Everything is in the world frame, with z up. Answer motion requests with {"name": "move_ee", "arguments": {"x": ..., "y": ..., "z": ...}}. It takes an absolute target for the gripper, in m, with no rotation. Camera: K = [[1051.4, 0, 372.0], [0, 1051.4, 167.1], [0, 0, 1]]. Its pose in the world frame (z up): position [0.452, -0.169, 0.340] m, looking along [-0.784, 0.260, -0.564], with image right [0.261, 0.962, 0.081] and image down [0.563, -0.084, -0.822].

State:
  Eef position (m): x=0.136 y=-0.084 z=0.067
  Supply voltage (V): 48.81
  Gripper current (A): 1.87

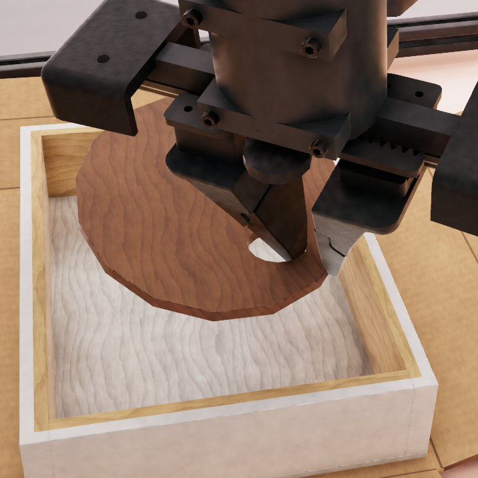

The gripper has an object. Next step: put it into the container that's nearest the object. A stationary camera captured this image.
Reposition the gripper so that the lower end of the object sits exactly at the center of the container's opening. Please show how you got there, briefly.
Now at x=0.136 y=-0.084 z=0.067
Move by x=0.003 y=-0.005 z=-0.021
x: 0.136 + 0.003 = 0.139
y: -0.084 - 0.005 = -0.089
z: 0.067 - 0.021 = 0.046
Answer: {"name": "move_ee", "arguments": {"x": 0.139, "y": -0.089, "z": 0.046}}
